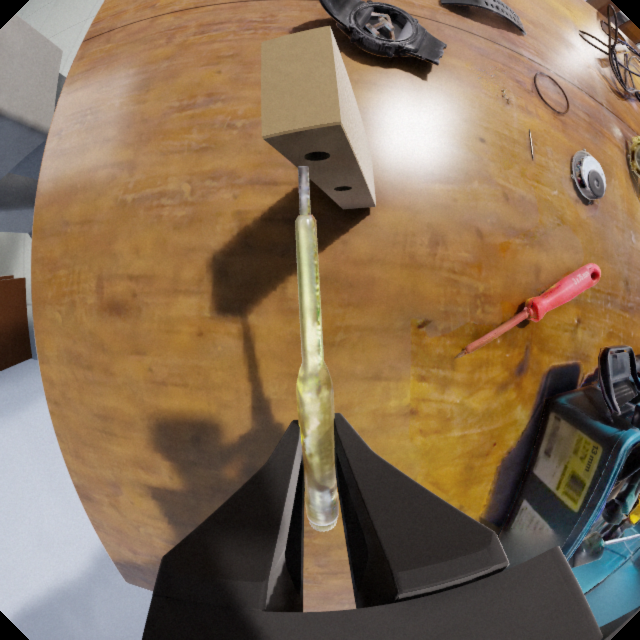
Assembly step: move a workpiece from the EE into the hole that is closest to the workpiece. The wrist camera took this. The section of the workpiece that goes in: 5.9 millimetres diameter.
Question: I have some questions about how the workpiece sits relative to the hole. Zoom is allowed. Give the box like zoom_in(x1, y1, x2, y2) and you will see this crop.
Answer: zoom_in(210, 130, 380, 300)
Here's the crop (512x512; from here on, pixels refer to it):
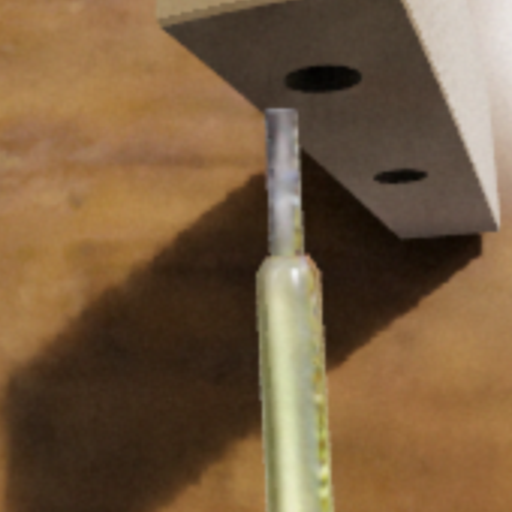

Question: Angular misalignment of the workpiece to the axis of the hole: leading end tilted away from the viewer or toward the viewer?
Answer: toward

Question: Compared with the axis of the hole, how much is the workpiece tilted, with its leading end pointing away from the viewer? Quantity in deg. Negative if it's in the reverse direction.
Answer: -8

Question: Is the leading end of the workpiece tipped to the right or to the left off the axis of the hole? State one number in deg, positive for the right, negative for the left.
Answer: 1

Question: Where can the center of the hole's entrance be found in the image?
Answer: [322, 79]

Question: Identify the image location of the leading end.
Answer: [280, 109]

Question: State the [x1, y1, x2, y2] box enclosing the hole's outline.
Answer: [282, 65, 362, 92]

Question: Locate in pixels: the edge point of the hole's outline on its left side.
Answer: [282, 82]

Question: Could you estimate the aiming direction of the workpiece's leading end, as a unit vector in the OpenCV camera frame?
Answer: [-0.04, -0.95, -0.31]

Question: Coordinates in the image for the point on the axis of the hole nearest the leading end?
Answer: [324, 101]

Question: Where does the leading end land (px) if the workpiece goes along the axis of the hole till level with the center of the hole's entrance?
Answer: [279, 87]
